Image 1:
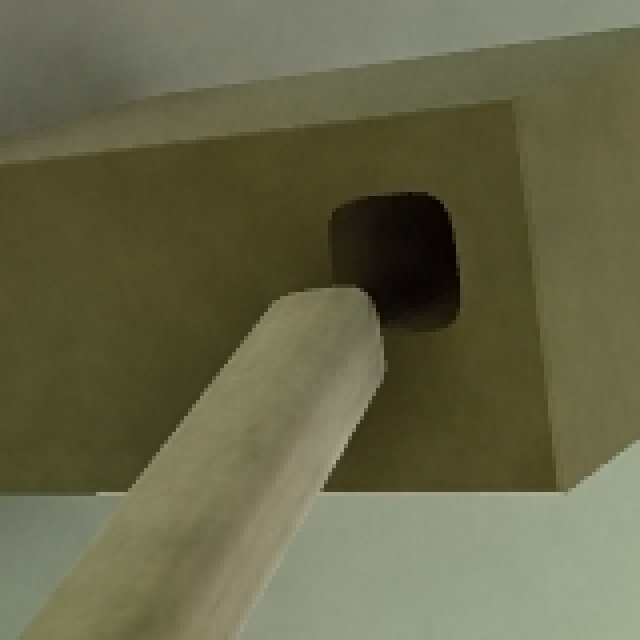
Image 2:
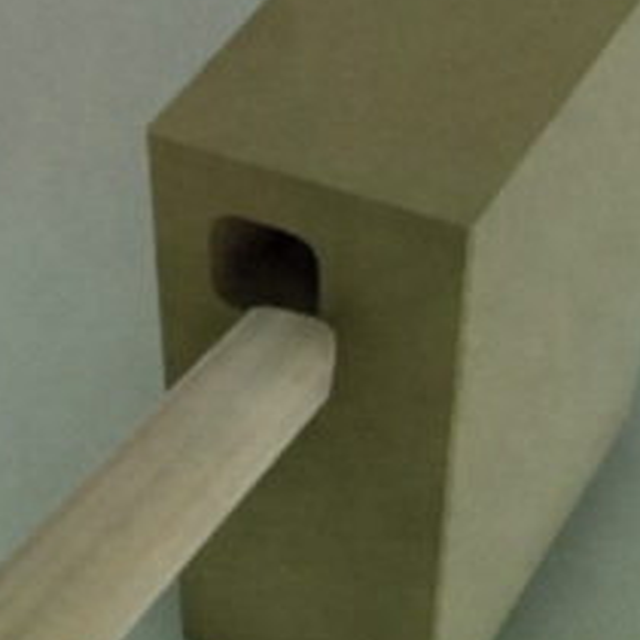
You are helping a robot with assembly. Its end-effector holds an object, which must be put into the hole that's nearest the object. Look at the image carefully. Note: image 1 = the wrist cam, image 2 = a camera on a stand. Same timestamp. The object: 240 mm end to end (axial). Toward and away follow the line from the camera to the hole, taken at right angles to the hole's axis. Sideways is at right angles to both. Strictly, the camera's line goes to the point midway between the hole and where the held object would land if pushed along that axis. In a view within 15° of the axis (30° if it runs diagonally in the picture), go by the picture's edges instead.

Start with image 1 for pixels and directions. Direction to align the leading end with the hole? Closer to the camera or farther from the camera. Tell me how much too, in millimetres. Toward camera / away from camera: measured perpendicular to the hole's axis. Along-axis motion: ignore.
5 mm closer
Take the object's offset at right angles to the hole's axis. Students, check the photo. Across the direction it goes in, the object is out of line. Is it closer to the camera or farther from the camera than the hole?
Farther
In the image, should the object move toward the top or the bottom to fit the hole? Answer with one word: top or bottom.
top
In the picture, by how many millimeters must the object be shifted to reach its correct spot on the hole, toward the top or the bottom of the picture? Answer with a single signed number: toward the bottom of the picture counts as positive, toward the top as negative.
-3 mm
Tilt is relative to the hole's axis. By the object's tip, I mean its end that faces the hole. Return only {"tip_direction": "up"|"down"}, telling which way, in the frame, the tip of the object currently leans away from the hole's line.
{"tip_direction": "up"}
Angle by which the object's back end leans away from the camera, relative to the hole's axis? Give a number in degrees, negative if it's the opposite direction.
-14.3
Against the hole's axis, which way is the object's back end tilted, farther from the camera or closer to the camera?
Closer
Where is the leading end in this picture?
(328, 339)
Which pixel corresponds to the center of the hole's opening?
(393, 265)
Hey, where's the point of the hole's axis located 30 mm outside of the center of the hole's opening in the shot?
(151, 376)
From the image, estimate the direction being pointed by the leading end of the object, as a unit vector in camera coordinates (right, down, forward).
[0.29, -0.43, 0.86]
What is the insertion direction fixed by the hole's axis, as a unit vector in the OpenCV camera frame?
[0.56, -0.35, 0.75]
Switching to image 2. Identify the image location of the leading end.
(289, 354)
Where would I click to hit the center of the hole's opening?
(263, 272)
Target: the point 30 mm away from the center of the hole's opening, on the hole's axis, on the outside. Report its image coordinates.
(53, 528)
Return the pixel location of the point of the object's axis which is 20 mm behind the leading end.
(181, 470)
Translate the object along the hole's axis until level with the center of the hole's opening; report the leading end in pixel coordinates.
(311, 325)
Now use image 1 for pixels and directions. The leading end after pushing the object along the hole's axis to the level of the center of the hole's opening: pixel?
(353, 327)
